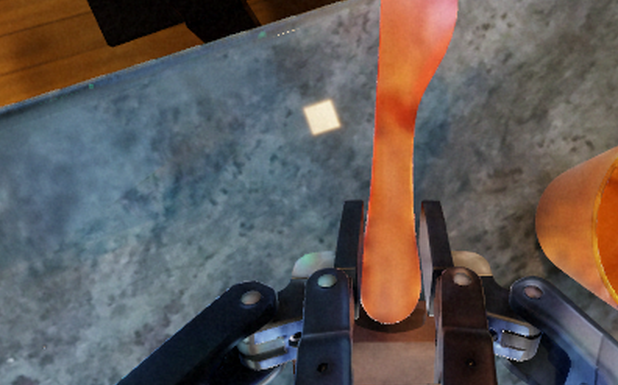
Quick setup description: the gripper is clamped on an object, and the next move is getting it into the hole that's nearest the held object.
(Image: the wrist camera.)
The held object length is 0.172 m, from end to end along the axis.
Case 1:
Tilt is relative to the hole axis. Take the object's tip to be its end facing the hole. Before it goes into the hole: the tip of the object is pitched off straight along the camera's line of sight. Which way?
Toward the lens
